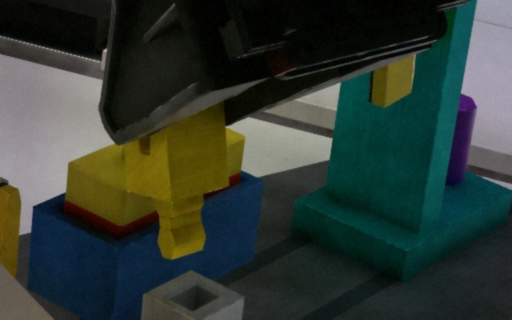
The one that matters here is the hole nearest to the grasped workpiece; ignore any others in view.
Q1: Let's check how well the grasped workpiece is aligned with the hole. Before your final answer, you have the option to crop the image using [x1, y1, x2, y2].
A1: [0, 10, 310, 320]
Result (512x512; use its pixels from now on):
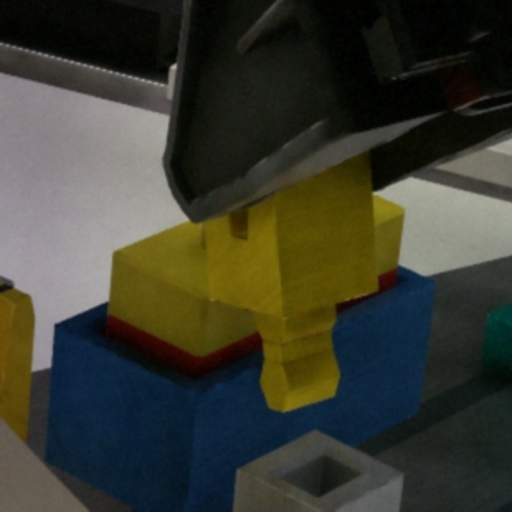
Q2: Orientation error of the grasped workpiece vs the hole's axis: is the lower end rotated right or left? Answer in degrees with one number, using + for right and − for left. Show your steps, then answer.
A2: Lower end at (301, 402)
30 mm back along its center line: (290, 237)
If it were straight, that would be at (319, 249)
The difference has a component of 30.4 px left
At about 5.82 px/mm, that's 30.4 / 5.82 = 5.2 mm
Its top leans asin(5.2 / 30) = 10° that way, so its lower end points right
=> 10
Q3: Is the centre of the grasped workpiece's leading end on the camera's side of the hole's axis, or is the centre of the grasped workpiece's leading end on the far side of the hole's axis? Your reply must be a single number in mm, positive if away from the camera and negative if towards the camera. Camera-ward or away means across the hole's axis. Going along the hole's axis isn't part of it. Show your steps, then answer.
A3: Lower end at (301, 402), hole at (320, 470)
Gap along the axis ≈ 14.4 mm
Pushed straight in, it lands at (293, 473)
Its miss has a component of 6.3 px towards the camera
Scale that way ≈ 2.81 px/mm
Offset = 6.3 / 2.81 = 2.2 mm
=> -2.2
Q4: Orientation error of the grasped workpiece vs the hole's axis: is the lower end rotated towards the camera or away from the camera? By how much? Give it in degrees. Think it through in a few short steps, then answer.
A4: If it were straight, the grasped workpiece would be seen about 61° from end-on
It's seen about 73° from end-on
Its top leans 73 - 61 = 12° away from the camera, so its lower end points towards the camera
=> 12 deg towards
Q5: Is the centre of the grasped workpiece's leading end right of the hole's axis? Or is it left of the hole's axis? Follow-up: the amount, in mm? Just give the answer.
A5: 4.7 mm left
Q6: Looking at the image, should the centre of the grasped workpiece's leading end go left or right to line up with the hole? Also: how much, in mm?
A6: 4.7 mm right
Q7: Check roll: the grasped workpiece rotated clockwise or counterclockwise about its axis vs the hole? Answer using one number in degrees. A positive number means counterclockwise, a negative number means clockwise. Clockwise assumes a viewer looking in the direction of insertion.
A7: -11
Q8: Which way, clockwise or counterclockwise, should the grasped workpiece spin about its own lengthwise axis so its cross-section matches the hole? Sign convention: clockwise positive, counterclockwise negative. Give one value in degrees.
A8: -11
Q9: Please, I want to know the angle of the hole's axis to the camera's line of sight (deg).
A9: 60
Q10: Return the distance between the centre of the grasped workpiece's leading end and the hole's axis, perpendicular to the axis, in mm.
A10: 5.2
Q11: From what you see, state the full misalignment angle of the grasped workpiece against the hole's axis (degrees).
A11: 15
